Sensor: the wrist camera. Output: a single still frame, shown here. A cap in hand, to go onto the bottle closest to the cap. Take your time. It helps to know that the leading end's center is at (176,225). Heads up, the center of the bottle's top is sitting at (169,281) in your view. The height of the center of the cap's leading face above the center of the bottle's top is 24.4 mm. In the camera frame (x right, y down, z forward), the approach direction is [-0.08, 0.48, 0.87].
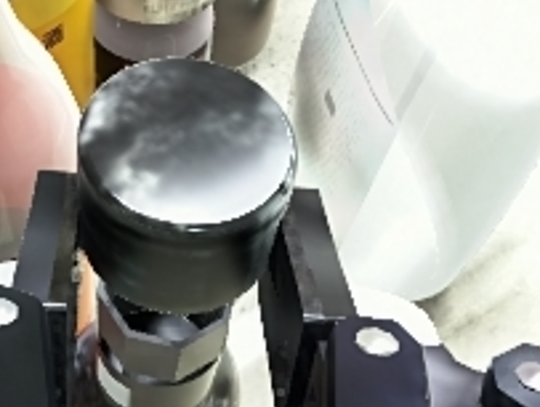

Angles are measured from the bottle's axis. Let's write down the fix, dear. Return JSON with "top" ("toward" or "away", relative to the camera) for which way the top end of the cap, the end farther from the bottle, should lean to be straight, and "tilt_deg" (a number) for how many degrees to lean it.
{"top": "toward", "tilt_deg": 3}
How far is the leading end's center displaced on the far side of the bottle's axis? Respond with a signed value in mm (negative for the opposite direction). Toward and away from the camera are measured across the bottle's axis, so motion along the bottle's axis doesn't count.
-1.0
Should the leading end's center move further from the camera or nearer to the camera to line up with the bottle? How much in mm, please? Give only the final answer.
1.0 mm further
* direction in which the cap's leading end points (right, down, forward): [-0.08, 0.53, 0.84]
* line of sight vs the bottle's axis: 25°
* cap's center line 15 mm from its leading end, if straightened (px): (182,178)
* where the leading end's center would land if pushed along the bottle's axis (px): (168,285)
